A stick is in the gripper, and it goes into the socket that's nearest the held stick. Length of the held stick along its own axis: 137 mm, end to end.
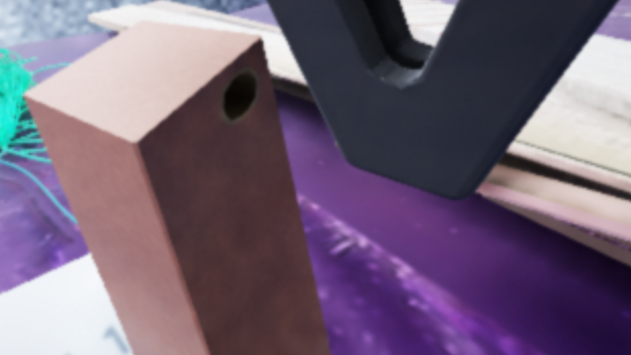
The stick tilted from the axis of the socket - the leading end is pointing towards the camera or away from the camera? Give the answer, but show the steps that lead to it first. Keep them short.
Leading end at (342, 134)
20 mm back along its center line: (516, 186)
If it were straight, that would be at (515, 181)
The difference has a component of 1.5 px away from the camera
At about 1.47 px/mm, that's 1.5 / 1.47 = 1.0 mm
Its back end leans asin(1.0 / 20) = 3° that way, so its leading end points towards the camera
So: Towards
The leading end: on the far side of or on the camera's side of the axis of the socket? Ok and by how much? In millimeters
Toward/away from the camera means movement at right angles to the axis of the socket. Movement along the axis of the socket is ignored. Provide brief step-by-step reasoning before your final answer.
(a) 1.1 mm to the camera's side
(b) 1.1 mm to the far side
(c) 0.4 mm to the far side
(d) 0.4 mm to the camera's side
Leading end at (342, 134), socket at (240, 95)
Gap along the axis ≈ 17.9 mm
Pushed straight in, it lands at (241, 106)
Its miss has a component of 3.7 px away from the camera
Scale that way ≈ 3.31 px/mm
Offset = 3.7 / 3.31 = 1.1 mm
So: b
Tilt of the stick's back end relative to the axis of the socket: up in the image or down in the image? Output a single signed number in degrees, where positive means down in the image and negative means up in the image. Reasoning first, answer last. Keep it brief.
Leading end at (342, 134)
20 mm back along its center line: (516, 186)
If it were straight, that would be at (515, 181)
The difference has a component of 5.4 px down in the image
At about 8.91 px/mm, that's 5.4 / 8.91 = 0.6 mm
Its back end leans asin(0.6 / 20) = 2° that way, so its leading end points up in the image
So: 2
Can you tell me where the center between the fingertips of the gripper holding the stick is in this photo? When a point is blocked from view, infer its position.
(410, 167)
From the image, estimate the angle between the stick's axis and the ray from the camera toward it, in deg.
70°
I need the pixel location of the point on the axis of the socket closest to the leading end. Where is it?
(341, 120)
